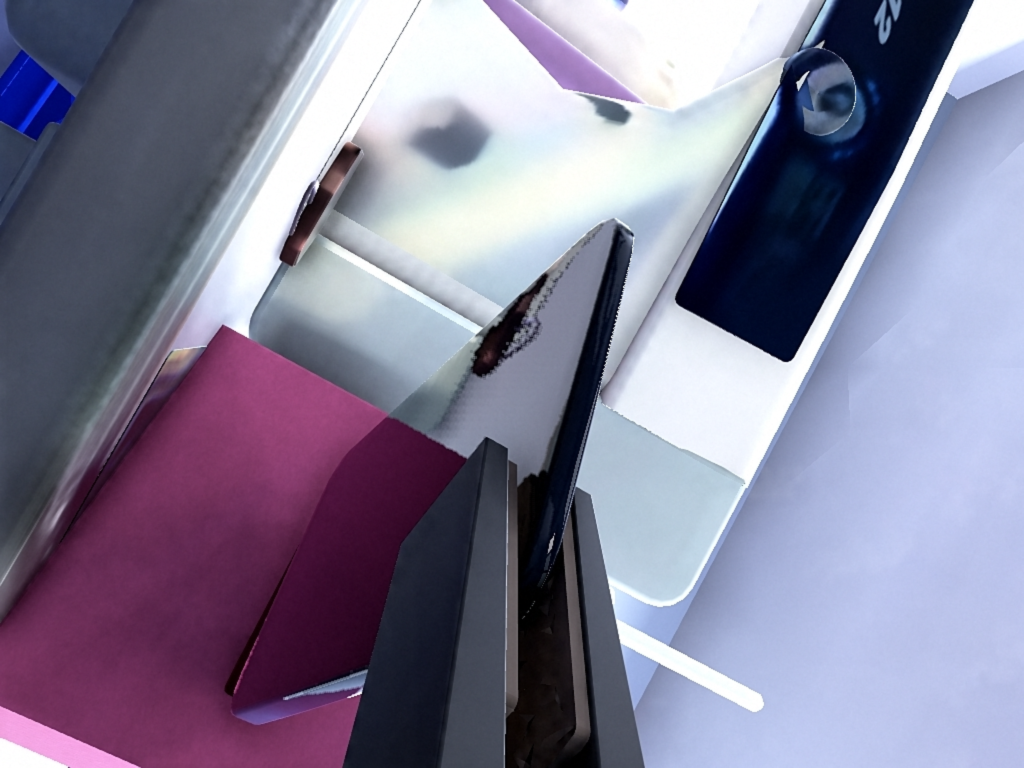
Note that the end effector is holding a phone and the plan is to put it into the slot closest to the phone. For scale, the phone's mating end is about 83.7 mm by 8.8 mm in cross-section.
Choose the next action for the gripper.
Swing the phone's back end 5° left and 6° up in the image, pivoting on its leading end. Turn it 4° clockwise, as seen from its back end. Move the phone 3.3 mm right and 7.2 mm up in the image. Then guide it straight in.
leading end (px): (296, 583)
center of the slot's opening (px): (306, 567)
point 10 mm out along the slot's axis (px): (314, 556)
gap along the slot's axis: 4.6 mm
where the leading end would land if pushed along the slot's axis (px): (292, 588)
